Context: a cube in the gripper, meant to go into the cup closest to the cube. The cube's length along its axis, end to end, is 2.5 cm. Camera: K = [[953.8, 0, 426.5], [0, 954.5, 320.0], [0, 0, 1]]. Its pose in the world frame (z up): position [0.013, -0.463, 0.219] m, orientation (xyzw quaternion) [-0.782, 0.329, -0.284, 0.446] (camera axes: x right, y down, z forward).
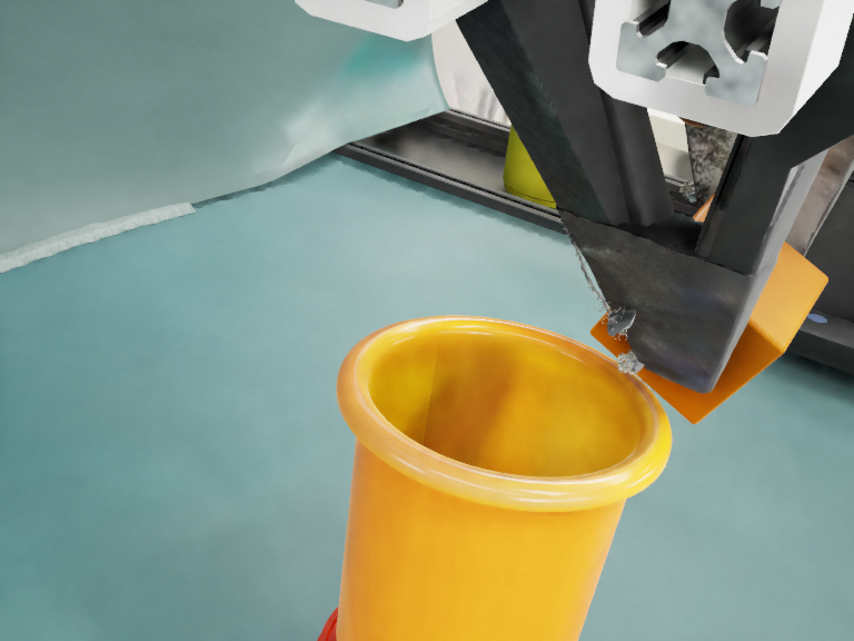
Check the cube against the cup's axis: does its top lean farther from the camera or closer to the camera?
Closer

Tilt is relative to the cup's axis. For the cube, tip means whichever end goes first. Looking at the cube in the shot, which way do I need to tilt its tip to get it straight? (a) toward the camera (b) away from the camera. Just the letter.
a

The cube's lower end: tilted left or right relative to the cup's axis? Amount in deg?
20° left

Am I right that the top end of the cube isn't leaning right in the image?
No

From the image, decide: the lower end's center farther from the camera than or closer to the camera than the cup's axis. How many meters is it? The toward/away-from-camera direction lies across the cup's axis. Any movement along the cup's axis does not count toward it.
0.0176 m farther

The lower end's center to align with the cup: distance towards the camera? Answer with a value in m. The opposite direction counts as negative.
0.0176

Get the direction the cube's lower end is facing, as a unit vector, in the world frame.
[0.18, 0.45, -0.87]

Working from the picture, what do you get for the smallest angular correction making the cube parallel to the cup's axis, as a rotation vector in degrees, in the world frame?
[-27, 11, 0]

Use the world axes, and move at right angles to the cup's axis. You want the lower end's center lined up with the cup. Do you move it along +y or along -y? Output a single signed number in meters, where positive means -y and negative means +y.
-0.0168

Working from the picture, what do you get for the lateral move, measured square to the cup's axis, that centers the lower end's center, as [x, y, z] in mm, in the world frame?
[-26.5, 16.8, 0.0]

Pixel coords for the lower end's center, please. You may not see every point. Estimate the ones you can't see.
(667, 344)

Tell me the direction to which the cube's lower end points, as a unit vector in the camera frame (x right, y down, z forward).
[-0.37, 0.55, 0.75]

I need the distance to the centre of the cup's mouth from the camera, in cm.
17.0 cm

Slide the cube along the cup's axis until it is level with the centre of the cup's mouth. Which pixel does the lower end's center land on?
(656, 381)

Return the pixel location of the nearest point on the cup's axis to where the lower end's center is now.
(514, 348)

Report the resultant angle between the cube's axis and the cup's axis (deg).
29
